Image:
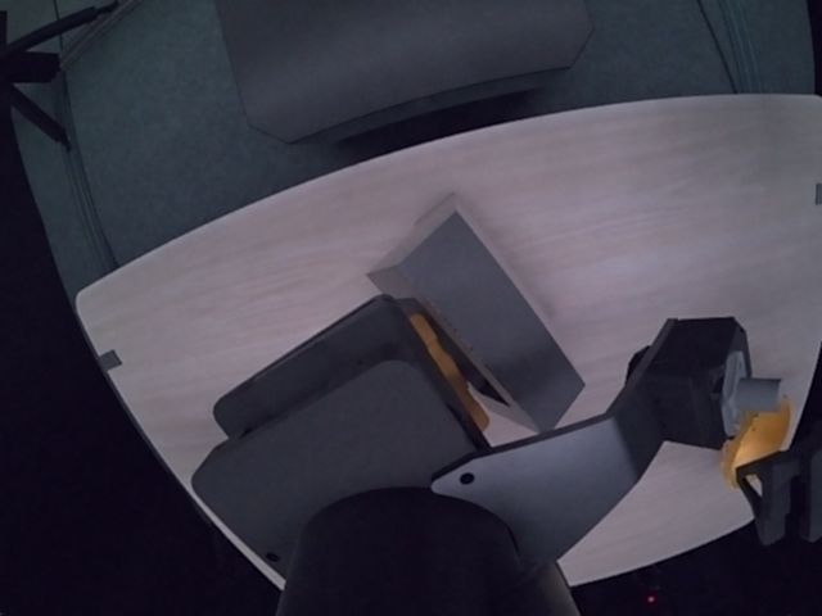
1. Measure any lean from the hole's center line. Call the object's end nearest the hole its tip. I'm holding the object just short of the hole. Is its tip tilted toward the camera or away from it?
Away from the camera.
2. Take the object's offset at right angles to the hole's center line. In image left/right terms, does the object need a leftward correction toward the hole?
Yes
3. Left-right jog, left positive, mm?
2.6 mm
